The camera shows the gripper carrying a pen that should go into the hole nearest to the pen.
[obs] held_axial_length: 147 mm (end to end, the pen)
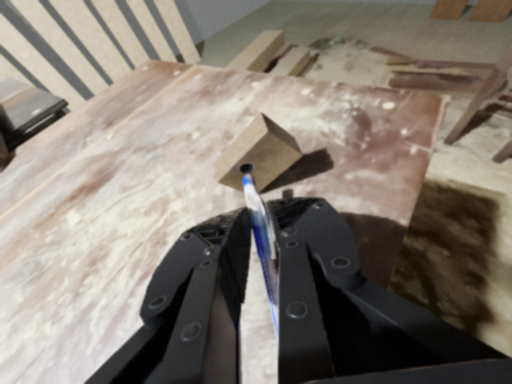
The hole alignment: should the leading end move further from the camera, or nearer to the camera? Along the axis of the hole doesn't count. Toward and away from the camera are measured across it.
Nearer

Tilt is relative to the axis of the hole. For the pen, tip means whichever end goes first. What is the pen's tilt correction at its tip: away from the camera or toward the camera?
The tip needs 11° away from the camera.

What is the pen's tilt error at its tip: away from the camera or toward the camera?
The tip is off by 11° toward the camera.
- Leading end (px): (247, 176)
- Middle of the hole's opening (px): (246, 168)
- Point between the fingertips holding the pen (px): (258, 210)
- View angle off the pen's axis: 60 degrees
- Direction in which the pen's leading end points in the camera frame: [-0.20, -0.88, 0.43]
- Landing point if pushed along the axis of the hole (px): (246, 170)
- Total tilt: 11 degrees
